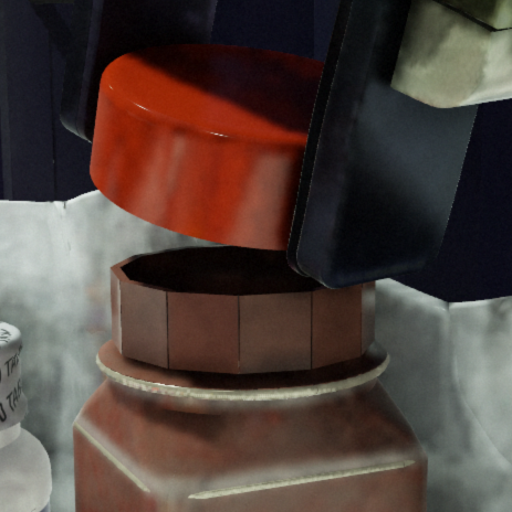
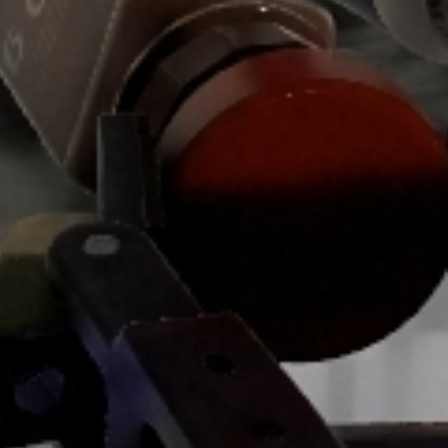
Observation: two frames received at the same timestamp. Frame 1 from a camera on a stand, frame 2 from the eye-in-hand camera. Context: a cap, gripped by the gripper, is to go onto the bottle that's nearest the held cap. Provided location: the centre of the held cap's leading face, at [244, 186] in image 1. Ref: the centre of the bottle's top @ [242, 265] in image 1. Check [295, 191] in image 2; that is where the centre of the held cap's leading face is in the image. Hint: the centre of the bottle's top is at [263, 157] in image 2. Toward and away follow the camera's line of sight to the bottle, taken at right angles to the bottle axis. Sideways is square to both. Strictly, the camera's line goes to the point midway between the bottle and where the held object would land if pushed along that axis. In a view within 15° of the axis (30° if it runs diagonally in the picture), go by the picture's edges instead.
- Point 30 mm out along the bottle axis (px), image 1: [241, 52]
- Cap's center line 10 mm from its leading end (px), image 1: [254, 119]
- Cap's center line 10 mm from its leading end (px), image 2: [307, 218]
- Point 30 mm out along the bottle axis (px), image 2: [355, 246]
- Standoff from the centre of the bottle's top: 11 mm
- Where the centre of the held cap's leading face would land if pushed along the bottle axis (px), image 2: [263, 160]
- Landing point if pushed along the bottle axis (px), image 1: [245, 265]

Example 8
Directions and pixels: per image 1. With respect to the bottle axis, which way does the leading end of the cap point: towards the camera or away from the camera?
Away

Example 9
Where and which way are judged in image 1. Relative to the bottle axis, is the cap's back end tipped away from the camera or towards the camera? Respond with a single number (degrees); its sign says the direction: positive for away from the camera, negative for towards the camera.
-15

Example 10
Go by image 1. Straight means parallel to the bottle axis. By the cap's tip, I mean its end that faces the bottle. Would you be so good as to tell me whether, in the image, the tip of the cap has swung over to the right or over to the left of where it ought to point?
It has swung 8° over to the left.

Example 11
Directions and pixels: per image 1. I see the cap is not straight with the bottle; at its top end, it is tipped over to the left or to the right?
It is tipped to the right.
